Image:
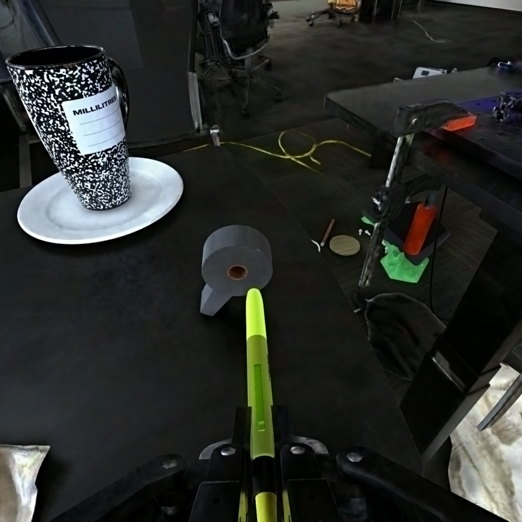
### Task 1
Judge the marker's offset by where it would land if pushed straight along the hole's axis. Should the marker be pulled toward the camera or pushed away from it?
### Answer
pulled
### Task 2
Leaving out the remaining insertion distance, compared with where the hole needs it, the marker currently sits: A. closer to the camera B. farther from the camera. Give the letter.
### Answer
B
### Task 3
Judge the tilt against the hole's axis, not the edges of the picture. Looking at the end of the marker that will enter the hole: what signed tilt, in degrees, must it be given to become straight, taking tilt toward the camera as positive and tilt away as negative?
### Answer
11°
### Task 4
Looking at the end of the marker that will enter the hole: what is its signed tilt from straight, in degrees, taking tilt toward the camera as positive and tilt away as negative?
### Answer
-11°
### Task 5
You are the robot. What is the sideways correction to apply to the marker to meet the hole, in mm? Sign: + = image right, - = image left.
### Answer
-11.6 mm
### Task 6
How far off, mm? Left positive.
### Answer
-11.6 mm
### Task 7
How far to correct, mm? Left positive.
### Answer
11.6 mm
